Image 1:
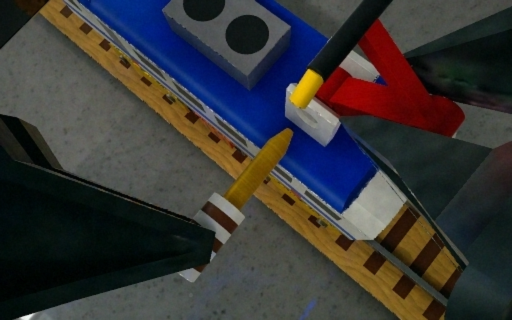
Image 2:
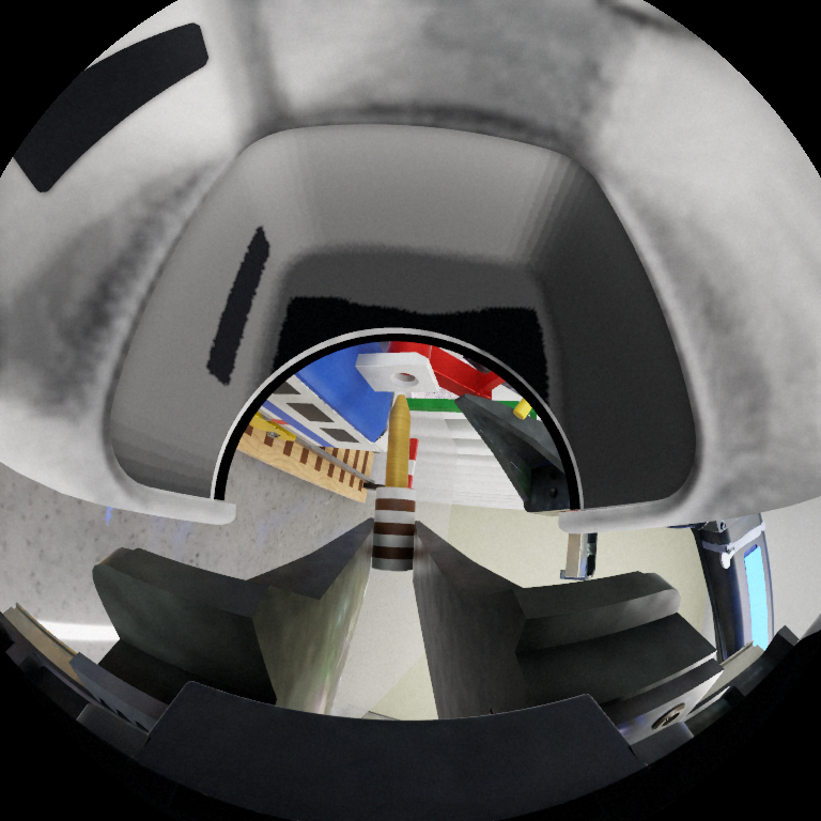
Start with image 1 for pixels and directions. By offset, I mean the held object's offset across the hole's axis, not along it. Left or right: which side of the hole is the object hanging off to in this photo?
left
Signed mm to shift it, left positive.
-2.0 mm
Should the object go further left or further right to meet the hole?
right
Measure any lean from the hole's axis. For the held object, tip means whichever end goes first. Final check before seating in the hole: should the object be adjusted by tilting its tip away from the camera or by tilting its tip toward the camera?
It should be adjusted by tilting its tip 7° toward the camera.
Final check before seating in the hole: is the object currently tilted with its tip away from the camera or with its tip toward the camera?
It is tilted with its tip 7° away from the camera.
